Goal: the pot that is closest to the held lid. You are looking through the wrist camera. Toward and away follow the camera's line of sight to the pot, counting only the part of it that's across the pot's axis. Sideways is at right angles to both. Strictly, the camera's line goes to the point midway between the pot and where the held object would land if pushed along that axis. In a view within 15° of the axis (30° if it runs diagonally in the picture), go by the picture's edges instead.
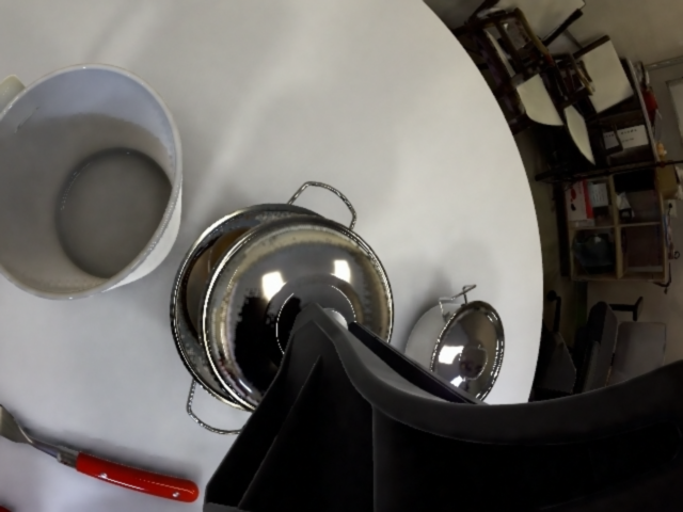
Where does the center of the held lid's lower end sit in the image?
[307, 323]
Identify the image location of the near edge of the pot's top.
[179, 263]
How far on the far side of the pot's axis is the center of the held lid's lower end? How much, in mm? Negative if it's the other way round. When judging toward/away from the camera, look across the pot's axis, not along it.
12.1
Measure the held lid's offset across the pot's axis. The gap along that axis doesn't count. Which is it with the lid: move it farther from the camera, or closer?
Move it closer to the camera, 12.1 mm.
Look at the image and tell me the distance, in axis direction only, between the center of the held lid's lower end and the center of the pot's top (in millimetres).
2.8 mm
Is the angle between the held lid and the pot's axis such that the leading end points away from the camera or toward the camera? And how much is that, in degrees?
0°
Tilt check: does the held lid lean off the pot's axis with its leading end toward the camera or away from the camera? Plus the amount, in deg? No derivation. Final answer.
0°
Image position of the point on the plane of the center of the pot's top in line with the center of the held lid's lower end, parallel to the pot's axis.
[304, 321]
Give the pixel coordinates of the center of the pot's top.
[281, 313]
